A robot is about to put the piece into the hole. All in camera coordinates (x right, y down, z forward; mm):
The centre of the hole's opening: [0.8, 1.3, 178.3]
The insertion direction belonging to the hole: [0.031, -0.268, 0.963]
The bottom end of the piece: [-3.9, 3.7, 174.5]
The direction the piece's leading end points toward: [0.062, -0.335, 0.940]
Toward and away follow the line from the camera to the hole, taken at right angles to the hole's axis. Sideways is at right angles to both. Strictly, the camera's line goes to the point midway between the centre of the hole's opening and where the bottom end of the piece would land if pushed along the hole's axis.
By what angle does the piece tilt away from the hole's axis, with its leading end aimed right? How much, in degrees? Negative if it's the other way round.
+1.2
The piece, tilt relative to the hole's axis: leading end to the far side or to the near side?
near side
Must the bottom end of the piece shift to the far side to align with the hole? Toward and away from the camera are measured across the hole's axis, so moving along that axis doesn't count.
no
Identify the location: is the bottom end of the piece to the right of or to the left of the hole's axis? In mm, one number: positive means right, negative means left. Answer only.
-4
